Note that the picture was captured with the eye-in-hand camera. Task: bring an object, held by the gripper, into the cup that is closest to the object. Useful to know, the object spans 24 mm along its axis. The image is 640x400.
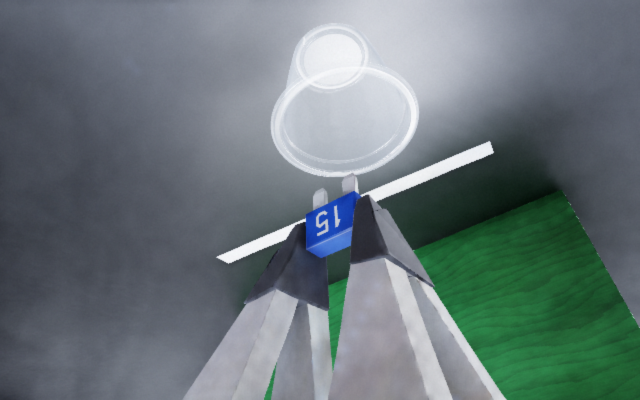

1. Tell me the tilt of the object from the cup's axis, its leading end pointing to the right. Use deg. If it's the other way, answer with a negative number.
+4
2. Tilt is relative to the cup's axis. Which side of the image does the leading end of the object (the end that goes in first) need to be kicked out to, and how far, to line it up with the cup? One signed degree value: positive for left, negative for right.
4°
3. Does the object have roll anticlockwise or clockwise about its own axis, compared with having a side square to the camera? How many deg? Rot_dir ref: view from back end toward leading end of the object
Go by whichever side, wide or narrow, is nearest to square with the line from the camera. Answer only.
Anticlockwise, 35°
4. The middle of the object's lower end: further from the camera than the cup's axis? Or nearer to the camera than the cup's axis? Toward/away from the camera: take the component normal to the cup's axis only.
Further
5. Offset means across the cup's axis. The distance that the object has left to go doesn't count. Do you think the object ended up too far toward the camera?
No
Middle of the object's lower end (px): (334,182)
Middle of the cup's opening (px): (345,128)
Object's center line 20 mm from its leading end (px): (337,233)
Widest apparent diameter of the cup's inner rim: 128 px
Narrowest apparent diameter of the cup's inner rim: 95 px
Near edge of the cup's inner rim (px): (338,75)
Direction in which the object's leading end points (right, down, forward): [-0.03, -0.80, 0.60]
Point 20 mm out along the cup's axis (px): (355,179)
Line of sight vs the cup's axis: 43°
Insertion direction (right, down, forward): [-0.09, -0.77, 0.63]
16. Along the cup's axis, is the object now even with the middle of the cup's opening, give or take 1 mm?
Yes
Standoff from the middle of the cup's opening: 0.1 cm
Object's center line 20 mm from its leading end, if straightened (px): (341,231)
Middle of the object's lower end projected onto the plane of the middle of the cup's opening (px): (333,180)
